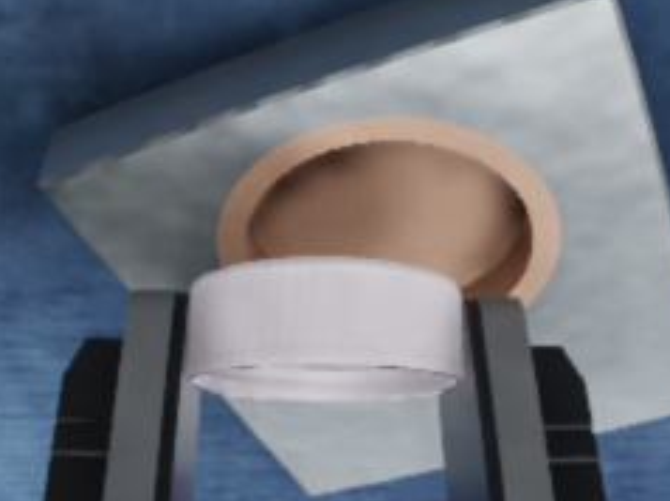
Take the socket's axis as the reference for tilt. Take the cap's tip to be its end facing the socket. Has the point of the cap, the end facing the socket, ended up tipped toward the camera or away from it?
Toward the camera

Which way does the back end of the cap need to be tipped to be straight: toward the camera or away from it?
The back end needs to be tipped toward the camera.

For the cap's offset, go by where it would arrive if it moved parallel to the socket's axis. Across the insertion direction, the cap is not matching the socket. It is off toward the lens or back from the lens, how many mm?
Toward the lens, 3 mm.

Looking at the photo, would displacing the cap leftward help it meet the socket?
No

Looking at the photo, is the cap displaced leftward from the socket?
Yes

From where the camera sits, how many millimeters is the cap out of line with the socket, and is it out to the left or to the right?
8 mm, to the left
